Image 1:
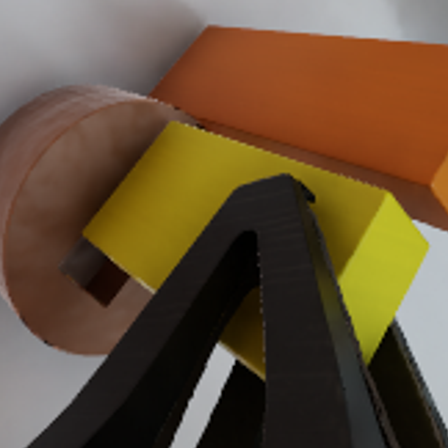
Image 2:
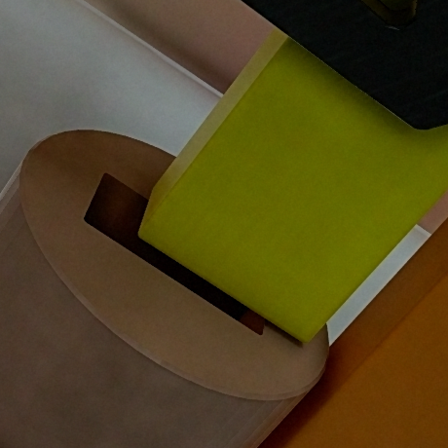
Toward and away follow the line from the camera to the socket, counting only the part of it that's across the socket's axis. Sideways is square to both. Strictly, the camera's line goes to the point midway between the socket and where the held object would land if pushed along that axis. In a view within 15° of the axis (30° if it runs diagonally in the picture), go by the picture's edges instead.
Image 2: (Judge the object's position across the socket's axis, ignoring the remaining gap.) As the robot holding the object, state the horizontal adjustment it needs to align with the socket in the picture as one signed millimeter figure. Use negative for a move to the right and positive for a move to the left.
+6.4 mm

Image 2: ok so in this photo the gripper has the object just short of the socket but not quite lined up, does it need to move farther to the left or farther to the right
farther to the left

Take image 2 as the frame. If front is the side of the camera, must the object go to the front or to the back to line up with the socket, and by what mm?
To the front, 3.6 mm.

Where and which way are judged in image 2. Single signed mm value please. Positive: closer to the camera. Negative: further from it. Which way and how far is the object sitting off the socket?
-3.6

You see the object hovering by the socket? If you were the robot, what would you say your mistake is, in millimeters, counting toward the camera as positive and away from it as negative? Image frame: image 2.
-3.6 mm
